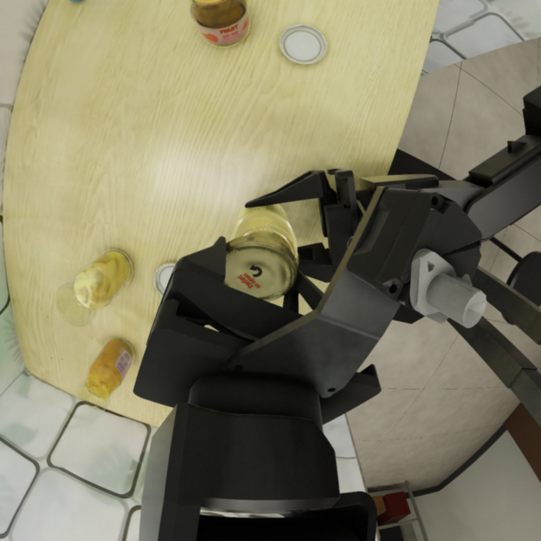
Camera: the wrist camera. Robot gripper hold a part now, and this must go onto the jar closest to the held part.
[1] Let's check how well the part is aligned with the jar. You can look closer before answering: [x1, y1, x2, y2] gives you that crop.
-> [180, 200, 330, 350]
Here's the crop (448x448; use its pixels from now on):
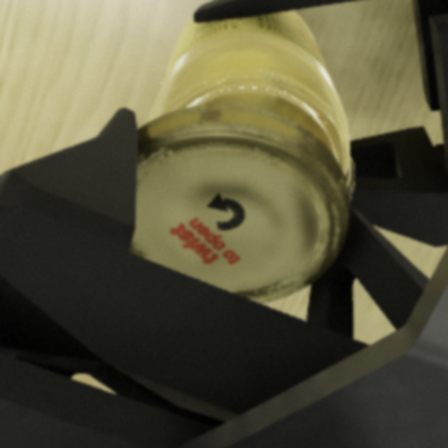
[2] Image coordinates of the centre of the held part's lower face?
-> (225, 203)
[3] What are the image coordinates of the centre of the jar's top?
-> (248, 184)
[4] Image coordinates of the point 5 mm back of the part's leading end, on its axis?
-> (224, 218)
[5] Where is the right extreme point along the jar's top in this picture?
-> (352, 187)
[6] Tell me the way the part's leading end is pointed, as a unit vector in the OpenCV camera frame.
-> [0.01, -0.68, 0.74]
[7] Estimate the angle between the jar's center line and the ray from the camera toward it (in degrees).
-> 21.1
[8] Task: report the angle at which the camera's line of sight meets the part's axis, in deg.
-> 42.2
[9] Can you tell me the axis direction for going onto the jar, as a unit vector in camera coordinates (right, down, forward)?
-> [-0.03, -0.39, 0.92]
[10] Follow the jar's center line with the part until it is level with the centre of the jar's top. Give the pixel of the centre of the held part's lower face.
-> (226, 184)
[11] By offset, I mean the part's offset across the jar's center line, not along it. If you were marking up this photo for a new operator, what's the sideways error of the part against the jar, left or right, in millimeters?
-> Left, 5.1 mm
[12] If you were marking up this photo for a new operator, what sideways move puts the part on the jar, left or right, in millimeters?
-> Right, 5.1 mm
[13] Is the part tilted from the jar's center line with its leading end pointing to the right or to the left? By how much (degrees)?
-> 1.6° right
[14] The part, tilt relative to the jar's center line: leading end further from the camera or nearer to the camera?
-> nearer
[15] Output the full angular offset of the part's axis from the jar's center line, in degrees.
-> 19.7
